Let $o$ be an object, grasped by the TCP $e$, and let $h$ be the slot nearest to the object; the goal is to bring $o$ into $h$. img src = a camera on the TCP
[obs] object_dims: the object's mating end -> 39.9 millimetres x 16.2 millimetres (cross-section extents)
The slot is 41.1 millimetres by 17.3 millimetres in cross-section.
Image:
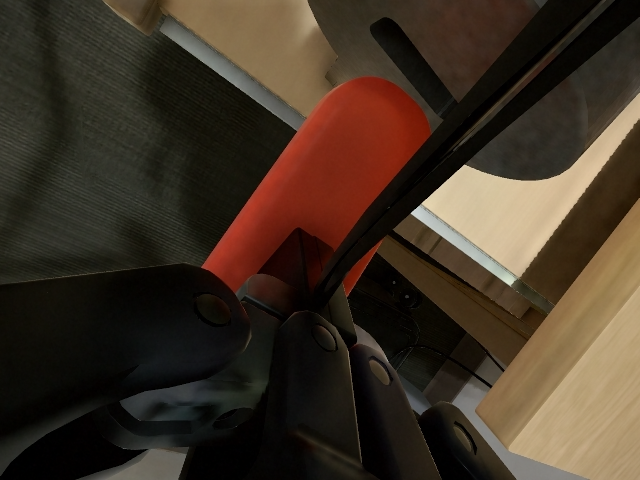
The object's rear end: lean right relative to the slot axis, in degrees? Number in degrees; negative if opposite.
7
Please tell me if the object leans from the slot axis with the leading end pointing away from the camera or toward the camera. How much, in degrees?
away, 1°
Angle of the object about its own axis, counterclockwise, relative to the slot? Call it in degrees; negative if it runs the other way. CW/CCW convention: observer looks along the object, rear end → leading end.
2
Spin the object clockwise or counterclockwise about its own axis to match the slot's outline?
clockwise
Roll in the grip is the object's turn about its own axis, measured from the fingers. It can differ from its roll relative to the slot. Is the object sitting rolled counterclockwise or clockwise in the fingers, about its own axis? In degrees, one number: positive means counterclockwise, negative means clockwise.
1
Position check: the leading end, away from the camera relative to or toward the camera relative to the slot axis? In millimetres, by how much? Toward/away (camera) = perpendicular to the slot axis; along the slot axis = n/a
toward, 5 mm
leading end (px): (400, 96)
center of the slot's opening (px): (419, 75)
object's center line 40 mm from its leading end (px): (325, 208)
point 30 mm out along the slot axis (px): (356, 150)
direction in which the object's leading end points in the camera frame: [0.55, -0.83, -0.07]
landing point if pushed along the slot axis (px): (423, 68)
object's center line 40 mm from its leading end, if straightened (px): (313, 198)
